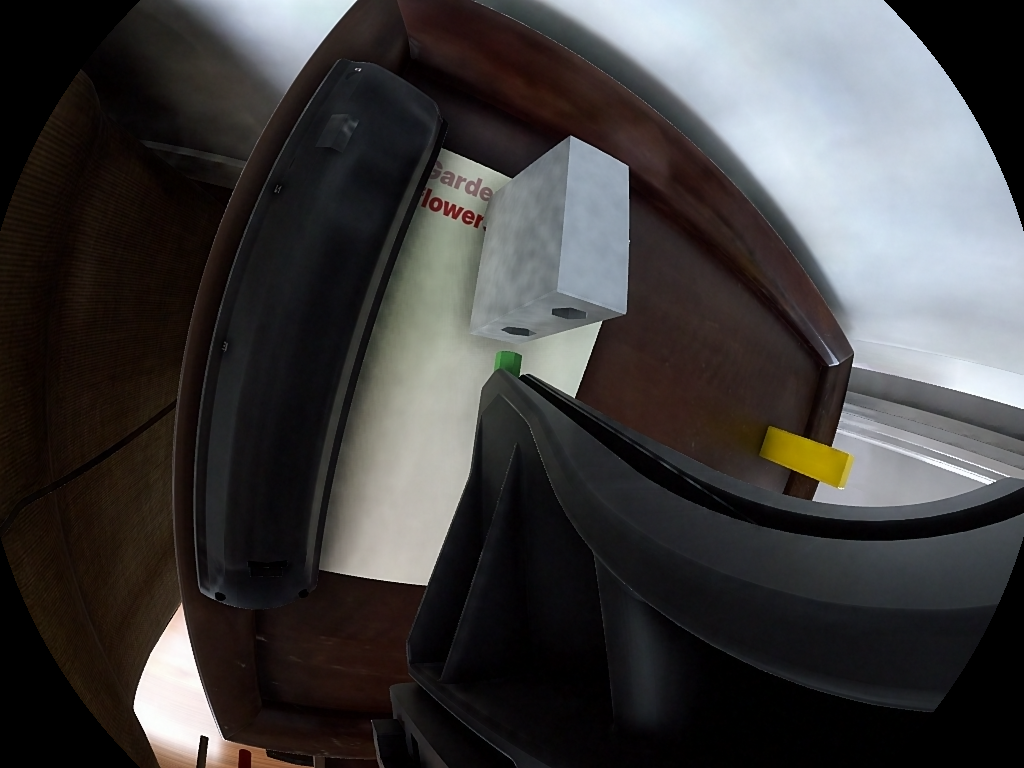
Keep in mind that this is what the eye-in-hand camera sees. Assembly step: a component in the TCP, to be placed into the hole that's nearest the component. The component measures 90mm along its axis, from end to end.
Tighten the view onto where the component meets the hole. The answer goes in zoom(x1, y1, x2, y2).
zoom(460, 280, 560, 380)
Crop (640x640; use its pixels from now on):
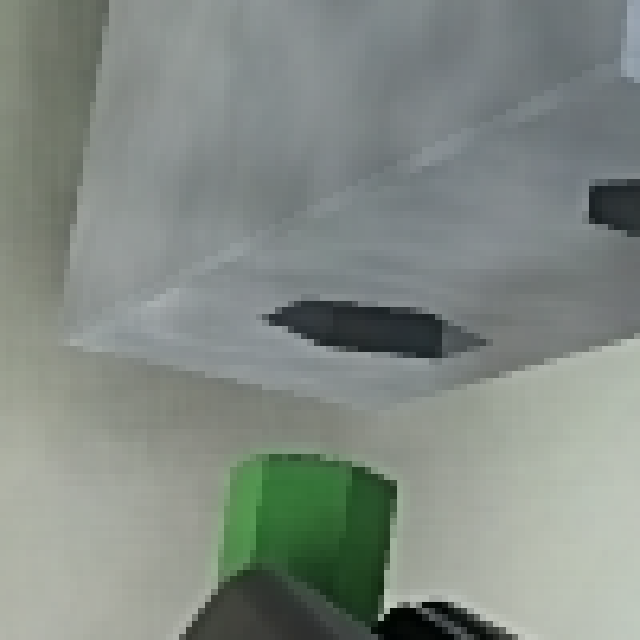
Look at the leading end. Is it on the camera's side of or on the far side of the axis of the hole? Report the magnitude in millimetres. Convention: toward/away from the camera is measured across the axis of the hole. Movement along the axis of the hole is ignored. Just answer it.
3.6 mm to the camera's side
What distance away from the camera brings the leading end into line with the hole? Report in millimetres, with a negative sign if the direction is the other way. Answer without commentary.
3.6
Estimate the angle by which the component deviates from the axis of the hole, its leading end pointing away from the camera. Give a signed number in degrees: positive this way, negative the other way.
1
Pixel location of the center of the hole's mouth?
(375,330)
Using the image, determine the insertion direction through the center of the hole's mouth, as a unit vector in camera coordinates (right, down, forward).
[0.13, -0.99, 0.09]
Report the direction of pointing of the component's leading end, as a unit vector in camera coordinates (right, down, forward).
[0.13, -0.98, 0.12]
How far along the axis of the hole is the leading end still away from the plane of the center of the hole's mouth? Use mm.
7.9 mm
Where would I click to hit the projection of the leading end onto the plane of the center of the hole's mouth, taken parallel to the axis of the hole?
(336,307)
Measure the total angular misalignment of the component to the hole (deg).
1
